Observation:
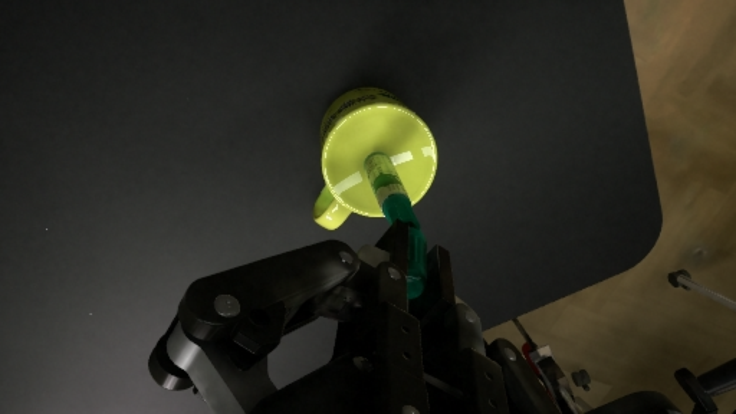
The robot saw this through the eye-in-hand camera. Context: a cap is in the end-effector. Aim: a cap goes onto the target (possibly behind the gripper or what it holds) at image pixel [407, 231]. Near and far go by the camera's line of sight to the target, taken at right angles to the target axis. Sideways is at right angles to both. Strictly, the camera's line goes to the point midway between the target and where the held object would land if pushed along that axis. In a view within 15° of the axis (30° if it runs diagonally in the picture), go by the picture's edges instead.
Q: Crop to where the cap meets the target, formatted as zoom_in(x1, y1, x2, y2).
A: zoom_in(340, 180, 490, 330)
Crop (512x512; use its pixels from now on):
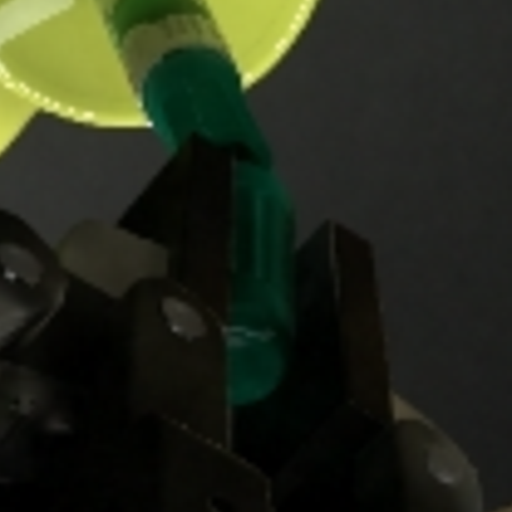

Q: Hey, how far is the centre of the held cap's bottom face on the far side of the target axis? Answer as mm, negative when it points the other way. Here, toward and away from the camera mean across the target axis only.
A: 3.1

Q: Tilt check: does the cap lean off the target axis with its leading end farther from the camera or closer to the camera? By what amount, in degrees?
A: closer, 2°
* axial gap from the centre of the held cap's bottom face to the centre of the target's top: 4.9 mm
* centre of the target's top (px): [228, 174]

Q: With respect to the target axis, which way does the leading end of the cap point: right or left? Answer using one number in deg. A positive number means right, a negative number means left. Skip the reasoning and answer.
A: 12

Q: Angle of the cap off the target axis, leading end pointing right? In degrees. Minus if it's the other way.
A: 12
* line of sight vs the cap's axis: 32°
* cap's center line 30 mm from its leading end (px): [230, 349]
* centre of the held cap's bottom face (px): [229, 214]
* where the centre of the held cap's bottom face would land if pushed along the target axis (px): [223, 198]
